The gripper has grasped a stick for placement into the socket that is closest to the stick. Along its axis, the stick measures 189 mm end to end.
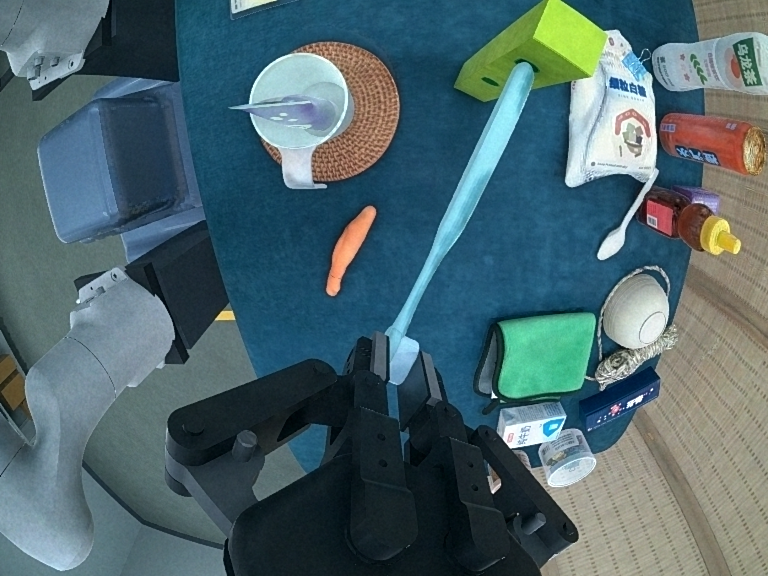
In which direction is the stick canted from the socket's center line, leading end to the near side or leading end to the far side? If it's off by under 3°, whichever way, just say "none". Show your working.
If it were straight, the stick would be seen about 70° from end-on
It's seen about 48° from end-on
Its back end leans 70 - 48 = 22° to the near side, so its leading end points to the far side
Answer: far side
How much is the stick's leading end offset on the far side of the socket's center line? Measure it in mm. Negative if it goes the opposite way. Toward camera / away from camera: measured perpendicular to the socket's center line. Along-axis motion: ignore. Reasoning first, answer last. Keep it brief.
Leading end at (526, 66), socket at (526, 65)
Gap along the axis ≈ 3.4 mm
Pushed straight in, it lands at (528, 61)
Its miss has a component of 4.2 px to the near side
Scale that way ≈ 0.55 px/mm
Offset = 4.2 / 0.55 = 7.6 mm
Answer: -7.6
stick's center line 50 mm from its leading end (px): (497, 129)
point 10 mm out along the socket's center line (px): (520, 78)
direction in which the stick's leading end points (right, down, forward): [0.45, -0.89, -0.05]
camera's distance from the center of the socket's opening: 21.7 cm
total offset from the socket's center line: 7.5 mm
